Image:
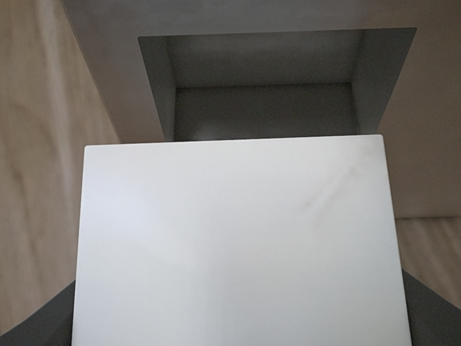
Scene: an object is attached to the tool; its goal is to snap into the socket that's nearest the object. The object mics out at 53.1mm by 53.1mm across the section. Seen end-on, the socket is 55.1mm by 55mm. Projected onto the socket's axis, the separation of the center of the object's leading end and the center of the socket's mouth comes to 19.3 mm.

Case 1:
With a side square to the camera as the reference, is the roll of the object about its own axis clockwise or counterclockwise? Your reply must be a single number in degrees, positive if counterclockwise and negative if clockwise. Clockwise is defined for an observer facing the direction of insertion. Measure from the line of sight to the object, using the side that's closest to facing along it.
0

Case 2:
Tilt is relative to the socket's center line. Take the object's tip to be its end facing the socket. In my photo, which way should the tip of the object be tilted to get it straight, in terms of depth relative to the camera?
Away from the camera

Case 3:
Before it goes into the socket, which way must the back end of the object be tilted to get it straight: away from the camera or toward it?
The back end must be tilted 9° toward the camera.
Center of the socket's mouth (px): (271, 111)
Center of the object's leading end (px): (235, 184)
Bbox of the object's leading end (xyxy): [83, 133, 383, 217]
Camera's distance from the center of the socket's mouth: 12.8 cm
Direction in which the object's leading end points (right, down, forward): [-0.03, -0.94, 0.33]
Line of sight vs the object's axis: 72 degrees
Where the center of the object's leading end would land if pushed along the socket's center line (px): (233, 112)
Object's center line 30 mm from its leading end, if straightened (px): (238, 320)
